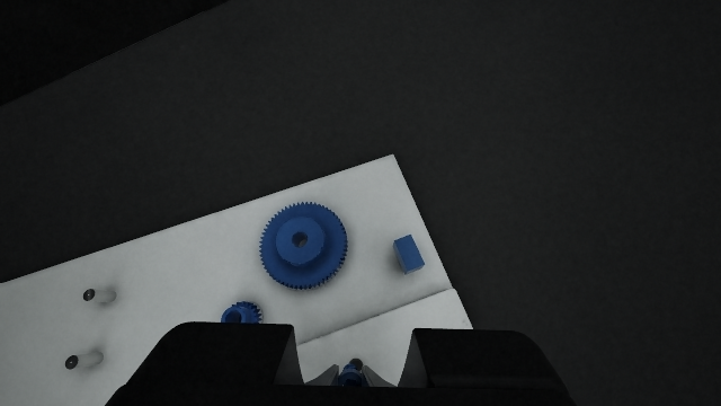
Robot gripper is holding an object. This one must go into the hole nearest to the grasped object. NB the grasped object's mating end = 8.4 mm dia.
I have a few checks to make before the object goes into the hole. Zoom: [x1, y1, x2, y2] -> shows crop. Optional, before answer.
[290, 286, 410, 406]
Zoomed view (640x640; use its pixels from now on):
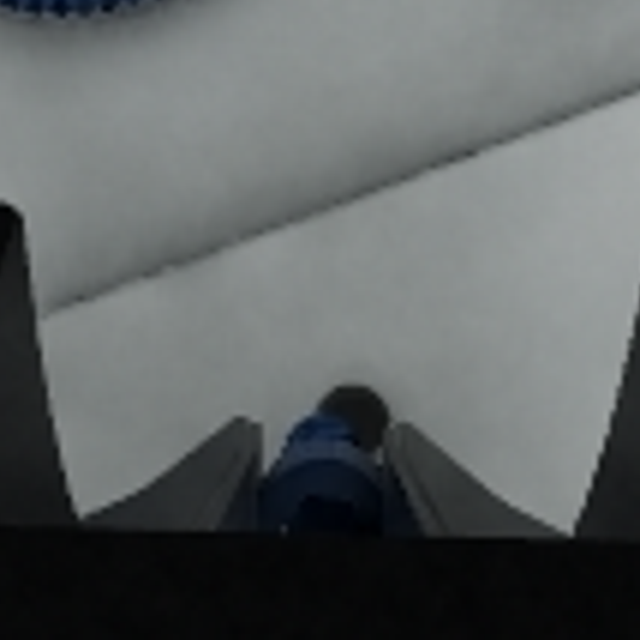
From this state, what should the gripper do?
Tilt the object's rear end 4° left and 4° up in the image, pivoting on its leading end. Move the object 2.1 mm right. Then guide it straight in.
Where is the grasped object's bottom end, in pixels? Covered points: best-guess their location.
(321, 456)
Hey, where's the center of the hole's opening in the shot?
(351, 429)
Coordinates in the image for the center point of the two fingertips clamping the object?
(313, 462)
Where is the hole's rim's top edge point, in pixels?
(352, 384)
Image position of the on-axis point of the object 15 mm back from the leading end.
(319, 495)
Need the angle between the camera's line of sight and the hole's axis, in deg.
8
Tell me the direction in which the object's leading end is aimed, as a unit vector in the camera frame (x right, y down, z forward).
[-0.02, 0.29, 0.96]
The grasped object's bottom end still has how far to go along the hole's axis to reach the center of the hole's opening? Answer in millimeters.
Can't tell exactly when looking along the axis: about 13 to 35 mm. A side view would settle it.
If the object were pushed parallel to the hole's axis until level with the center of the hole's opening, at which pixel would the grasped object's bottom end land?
(333, 431)
